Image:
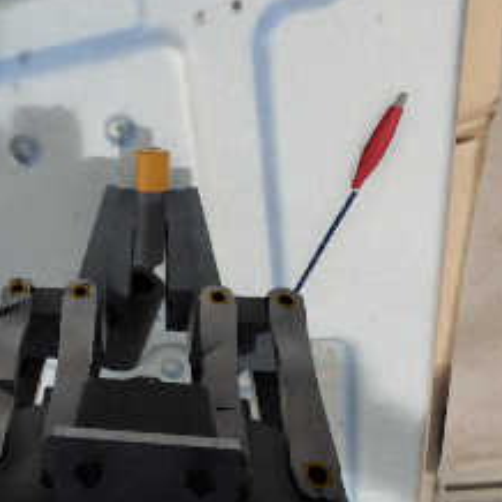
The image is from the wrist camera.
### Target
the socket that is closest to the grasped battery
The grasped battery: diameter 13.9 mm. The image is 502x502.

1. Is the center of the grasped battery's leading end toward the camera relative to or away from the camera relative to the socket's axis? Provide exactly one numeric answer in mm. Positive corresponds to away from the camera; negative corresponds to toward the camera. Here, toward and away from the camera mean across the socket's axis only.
10.9
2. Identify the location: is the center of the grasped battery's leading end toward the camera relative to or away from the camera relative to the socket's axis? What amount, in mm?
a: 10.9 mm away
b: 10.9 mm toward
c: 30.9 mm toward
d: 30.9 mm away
a
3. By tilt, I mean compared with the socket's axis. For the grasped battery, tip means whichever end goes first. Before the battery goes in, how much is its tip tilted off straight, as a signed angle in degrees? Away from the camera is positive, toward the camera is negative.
-4°
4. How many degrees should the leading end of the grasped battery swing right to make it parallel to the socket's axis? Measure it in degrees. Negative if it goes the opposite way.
-16
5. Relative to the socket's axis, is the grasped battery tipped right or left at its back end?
Left
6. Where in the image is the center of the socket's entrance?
[136, 280]
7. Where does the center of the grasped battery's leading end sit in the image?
[148, 262]
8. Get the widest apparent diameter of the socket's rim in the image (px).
40
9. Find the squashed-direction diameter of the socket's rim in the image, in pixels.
19
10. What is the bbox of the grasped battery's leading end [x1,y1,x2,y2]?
[132, 256, 164, 268]
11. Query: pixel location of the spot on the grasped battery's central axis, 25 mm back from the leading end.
[150, 207]
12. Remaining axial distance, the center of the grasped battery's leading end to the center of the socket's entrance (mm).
4.6 mm
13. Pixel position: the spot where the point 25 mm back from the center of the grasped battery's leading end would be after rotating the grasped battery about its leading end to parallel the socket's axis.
[166, 212]
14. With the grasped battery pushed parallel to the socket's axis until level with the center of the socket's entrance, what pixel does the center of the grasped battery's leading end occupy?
[145, 271]
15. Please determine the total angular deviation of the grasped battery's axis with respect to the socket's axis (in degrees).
17
